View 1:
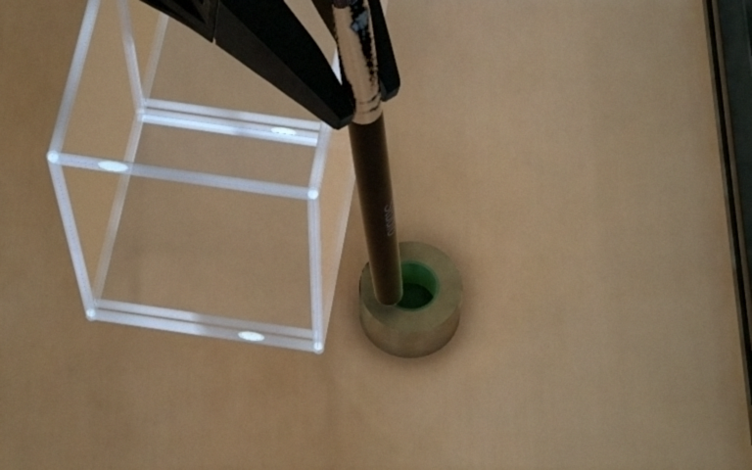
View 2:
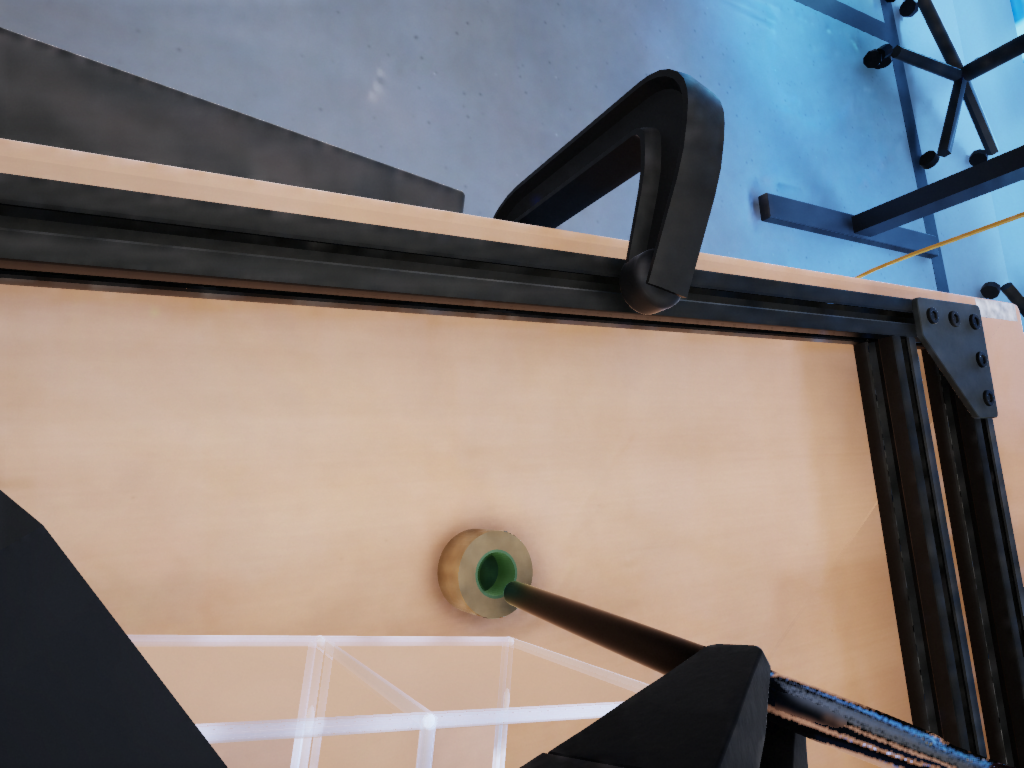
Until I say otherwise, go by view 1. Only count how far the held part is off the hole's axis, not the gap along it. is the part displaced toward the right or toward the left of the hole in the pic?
toward the left
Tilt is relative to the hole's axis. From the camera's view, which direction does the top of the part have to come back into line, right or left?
Right
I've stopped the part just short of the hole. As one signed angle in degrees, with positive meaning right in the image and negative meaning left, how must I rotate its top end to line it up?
4.7°
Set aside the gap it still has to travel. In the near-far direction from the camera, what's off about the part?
It's too near the camera.
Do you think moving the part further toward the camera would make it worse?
Yes
